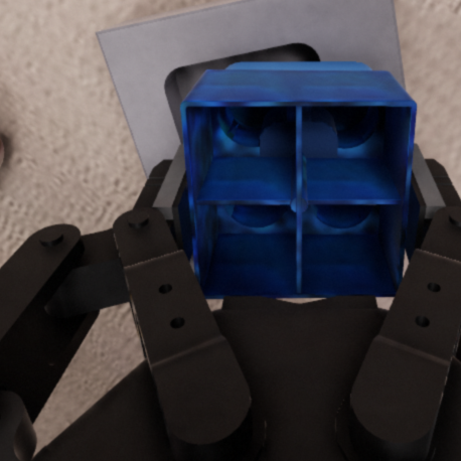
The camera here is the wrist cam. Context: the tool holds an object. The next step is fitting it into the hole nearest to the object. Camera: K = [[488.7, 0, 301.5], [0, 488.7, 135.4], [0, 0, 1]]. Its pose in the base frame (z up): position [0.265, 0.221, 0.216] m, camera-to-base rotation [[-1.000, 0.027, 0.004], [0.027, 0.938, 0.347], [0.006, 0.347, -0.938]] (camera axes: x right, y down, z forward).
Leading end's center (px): (298, 138)
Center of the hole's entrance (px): (255, 131)
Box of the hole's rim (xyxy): [158, 38, 345, 213]
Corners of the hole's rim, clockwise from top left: (158, 71), (316, 38), (345, 186), (203, 213)
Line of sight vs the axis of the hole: 20°
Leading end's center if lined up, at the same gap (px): (255, 132)
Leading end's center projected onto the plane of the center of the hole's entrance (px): (298, 137)
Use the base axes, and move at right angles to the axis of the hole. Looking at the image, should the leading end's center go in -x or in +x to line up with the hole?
+x
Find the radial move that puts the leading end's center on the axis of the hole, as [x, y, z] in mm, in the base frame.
[16.7, -2.9, 0.0]
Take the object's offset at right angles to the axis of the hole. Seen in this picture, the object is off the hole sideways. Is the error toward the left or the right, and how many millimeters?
Toward the right, 17 mm
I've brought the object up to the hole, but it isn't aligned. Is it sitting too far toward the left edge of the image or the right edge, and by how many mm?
The right edge, 17 mm
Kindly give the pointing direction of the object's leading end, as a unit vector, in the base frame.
[0.00, 0.01, -1.00]
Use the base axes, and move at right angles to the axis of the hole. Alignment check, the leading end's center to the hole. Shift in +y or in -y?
-y
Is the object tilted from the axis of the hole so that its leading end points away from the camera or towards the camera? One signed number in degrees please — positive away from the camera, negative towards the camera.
0
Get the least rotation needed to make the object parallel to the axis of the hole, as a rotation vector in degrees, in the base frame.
[0, 0, 0]
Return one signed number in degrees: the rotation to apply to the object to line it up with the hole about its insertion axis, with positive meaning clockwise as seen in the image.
-12
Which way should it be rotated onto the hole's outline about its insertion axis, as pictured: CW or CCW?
CCW
